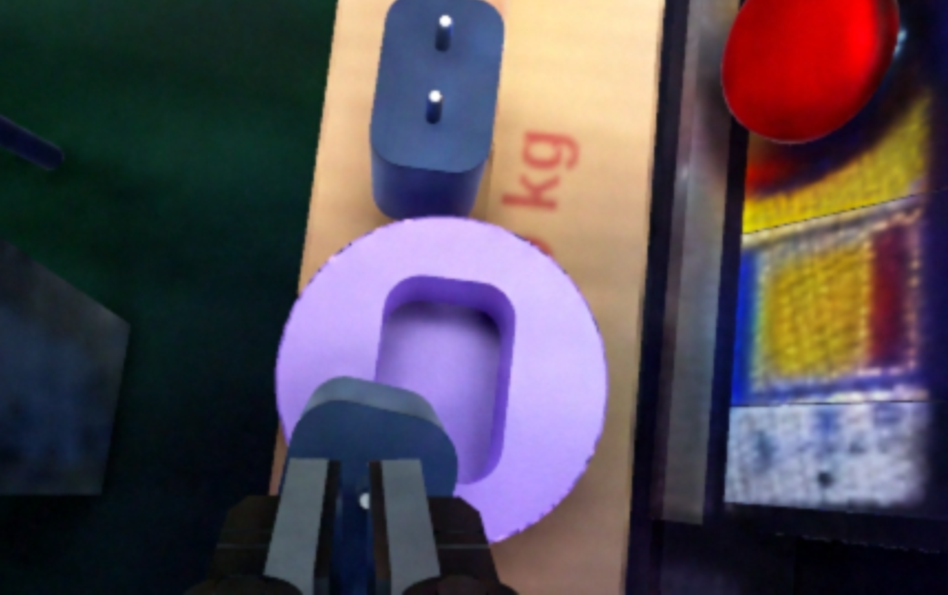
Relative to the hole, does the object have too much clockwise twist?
Yes.
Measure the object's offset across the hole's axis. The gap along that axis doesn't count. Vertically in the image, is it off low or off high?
Low
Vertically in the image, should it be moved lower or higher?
Higher
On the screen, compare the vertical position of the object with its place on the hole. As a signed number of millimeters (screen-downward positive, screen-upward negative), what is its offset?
+19.4 mm
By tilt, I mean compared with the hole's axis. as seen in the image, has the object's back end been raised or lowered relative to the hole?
it's been lowered.
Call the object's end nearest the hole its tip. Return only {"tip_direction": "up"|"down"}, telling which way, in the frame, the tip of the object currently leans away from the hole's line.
{"tip_direction": "up"}
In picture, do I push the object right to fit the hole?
Yes
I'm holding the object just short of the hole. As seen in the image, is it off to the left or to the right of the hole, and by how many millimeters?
To the left, 15.6 mm
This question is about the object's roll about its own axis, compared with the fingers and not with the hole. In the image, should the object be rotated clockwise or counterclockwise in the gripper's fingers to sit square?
counterclockwise
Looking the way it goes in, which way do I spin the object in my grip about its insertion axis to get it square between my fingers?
Counterclockwise
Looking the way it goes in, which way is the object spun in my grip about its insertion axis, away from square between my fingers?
Clockwise
